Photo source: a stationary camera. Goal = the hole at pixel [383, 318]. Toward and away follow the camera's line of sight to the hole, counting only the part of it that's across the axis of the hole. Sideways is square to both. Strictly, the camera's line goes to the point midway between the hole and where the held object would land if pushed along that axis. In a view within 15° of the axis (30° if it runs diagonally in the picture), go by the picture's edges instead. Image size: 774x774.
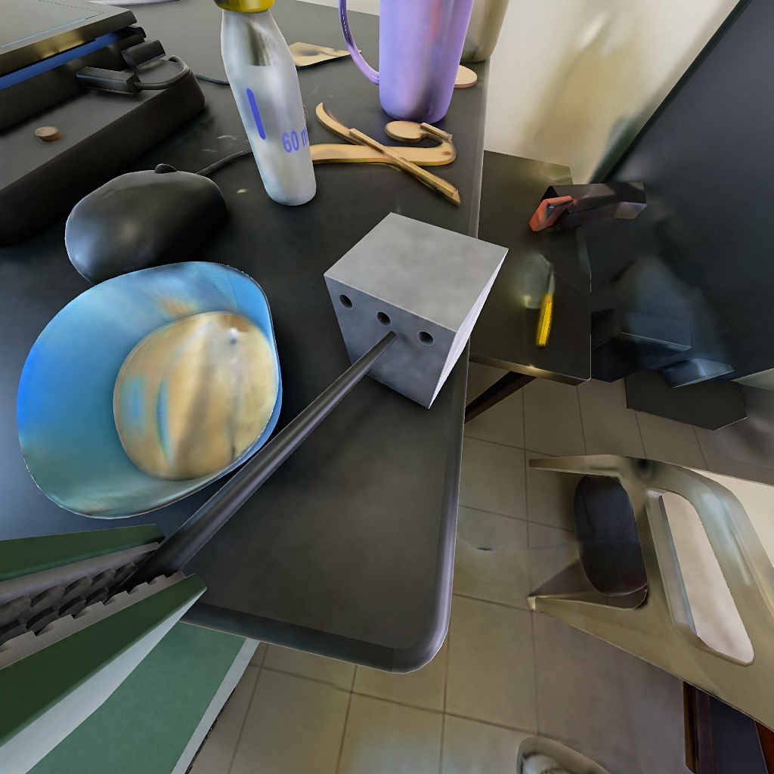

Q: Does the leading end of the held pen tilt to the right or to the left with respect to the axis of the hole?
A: Right

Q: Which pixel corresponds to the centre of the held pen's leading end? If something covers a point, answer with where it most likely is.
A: (394, 333)

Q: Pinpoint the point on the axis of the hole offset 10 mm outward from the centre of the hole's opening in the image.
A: (367, 338)

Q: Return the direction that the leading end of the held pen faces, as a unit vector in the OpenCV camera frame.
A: [0.63, -0.70, 0.34]

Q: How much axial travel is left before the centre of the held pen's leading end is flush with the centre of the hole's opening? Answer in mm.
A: 1.4 mm

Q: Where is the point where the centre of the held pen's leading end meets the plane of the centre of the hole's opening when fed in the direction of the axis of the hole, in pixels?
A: (396, 331)
